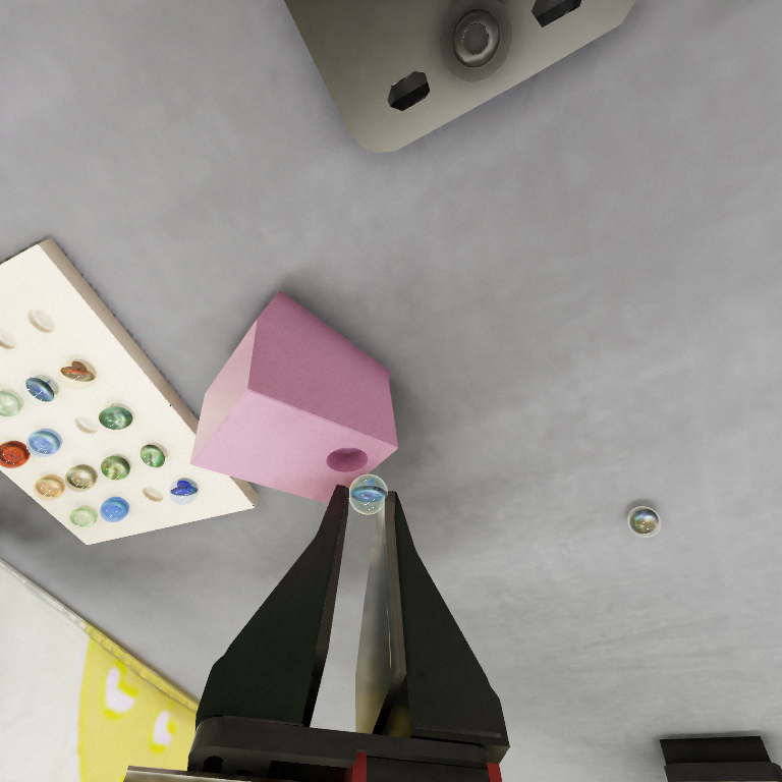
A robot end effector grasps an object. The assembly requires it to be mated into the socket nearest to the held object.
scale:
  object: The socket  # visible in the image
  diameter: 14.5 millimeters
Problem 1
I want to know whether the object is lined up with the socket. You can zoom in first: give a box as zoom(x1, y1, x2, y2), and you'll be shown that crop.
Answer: zoom(290, 430, 410, 550)
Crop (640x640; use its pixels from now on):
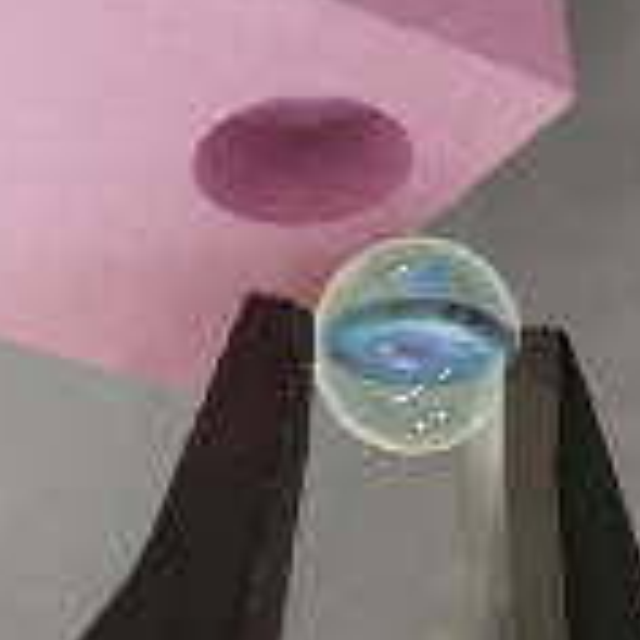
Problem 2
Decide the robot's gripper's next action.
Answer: Swing the object's back end 6 degrees right and 4 degrees toward the camera, pivoting on its leading end. Move the object 7.2 mm left and 9.1 mm toward the camera. Then guide it straight in.
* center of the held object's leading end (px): (418, 250)
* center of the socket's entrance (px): (304, 163)
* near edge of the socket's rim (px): (297, 96)
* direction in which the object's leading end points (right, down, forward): [-0.01, -0.77, 0.63]
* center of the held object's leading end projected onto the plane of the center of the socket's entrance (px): (417, 231)
